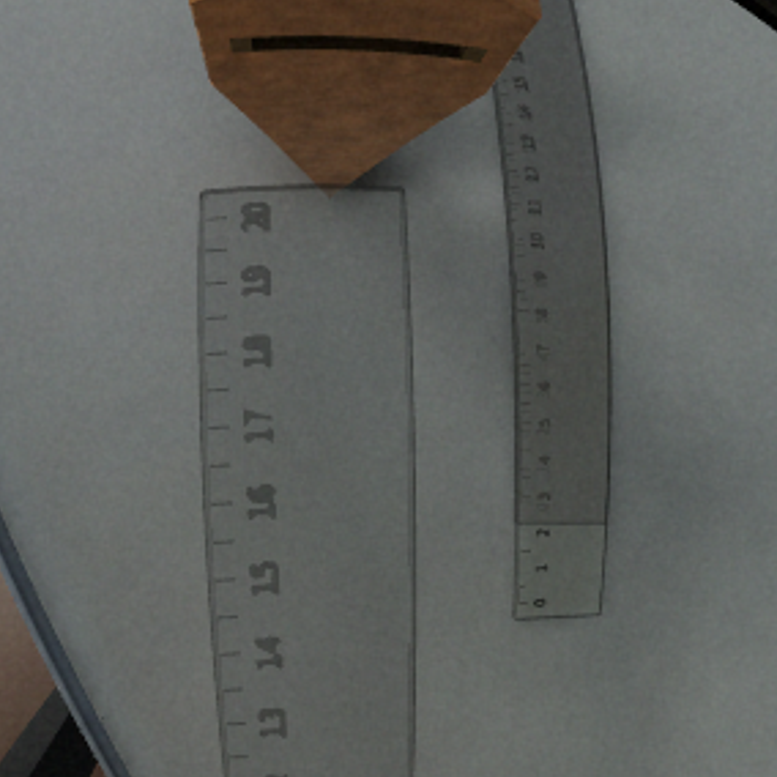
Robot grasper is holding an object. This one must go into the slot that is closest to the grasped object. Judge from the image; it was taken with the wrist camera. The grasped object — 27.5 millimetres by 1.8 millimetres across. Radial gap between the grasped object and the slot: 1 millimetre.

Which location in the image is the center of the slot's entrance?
[359, 43]
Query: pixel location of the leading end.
[302, 187]
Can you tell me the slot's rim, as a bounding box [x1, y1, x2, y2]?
[251, 38, 467, 58]
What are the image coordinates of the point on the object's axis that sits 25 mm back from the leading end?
[305, 350]
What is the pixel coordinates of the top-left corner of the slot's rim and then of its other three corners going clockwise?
[251, 38], [467, 47], [461, 58], [252, 50]
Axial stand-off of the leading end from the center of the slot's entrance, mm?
24 mm
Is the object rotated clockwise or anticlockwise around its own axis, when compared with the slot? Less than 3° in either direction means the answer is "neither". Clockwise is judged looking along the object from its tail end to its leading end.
neither
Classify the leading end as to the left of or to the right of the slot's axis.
left
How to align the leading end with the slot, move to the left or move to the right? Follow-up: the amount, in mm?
8 mm right
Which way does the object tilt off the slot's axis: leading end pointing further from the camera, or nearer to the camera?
further
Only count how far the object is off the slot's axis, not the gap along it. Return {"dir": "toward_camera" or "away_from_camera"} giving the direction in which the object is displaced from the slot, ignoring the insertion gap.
{"dir": "away_from_camera"}
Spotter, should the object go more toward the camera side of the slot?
Yes
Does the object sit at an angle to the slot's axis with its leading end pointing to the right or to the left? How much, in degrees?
0.6° left
